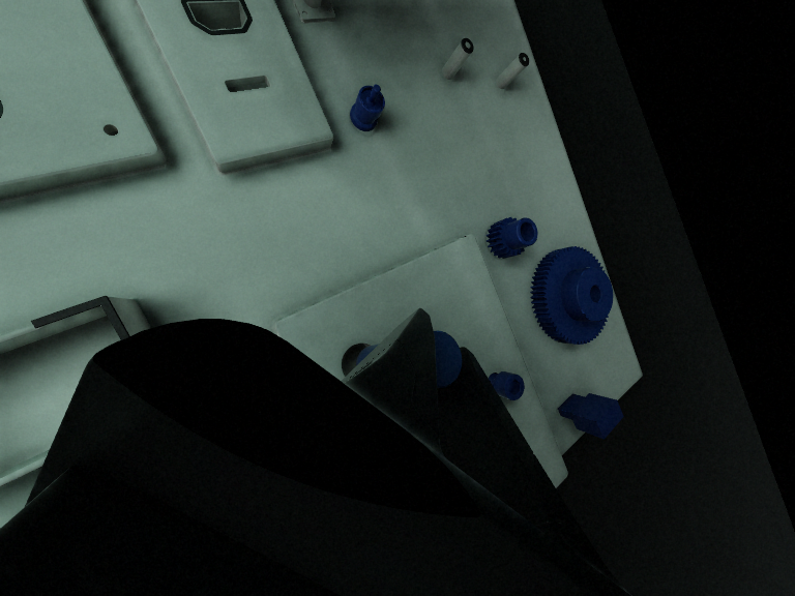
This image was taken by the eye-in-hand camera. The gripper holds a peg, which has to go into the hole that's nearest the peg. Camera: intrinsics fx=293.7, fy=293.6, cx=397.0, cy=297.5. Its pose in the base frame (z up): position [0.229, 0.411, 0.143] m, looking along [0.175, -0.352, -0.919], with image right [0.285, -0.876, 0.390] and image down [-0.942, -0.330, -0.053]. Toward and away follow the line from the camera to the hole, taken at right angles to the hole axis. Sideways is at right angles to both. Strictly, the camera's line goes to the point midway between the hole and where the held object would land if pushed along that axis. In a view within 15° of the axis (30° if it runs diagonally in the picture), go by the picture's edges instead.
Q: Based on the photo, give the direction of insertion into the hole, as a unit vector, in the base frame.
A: [0.00, 0.00, -1.00]
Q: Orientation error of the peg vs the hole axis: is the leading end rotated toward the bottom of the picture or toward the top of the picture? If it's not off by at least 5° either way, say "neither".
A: down
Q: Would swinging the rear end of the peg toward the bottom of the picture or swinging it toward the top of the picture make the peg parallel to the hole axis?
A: down
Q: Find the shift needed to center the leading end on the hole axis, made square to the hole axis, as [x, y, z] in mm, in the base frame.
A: [-1.1, 4.2, 0.0]
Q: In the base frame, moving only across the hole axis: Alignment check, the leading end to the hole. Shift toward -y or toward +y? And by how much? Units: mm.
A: 4.2 mm +y
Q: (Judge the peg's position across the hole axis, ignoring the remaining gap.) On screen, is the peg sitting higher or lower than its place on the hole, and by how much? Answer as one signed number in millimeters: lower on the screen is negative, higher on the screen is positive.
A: +1.9 mm
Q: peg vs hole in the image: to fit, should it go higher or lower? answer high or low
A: low
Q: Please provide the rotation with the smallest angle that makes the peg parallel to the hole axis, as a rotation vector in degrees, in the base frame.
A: [-1, -11, 0]
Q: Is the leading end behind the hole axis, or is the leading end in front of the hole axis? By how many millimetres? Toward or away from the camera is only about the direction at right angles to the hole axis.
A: 3.9 mm behind
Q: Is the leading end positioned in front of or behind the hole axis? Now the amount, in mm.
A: 3.9 mm behind
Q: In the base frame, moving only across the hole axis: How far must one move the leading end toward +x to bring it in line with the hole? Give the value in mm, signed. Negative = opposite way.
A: -1.1
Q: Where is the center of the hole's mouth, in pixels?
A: (361, 363)
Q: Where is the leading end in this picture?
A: (373, 364)
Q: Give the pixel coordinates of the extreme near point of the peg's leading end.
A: (357, 356)
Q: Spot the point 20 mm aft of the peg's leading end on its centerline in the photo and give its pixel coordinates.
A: (394, 362)
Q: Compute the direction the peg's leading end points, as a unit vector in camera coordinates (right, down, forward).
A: [-0.45, 0.23, 0.86]
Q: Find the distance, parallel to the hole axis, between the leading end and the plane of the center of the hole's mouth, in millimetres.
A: 3.3 mm
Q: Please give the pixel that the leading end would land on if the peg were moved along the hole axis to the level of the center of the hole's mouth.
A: (370, 363)
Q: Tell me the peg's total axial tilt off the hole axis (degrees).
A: 11
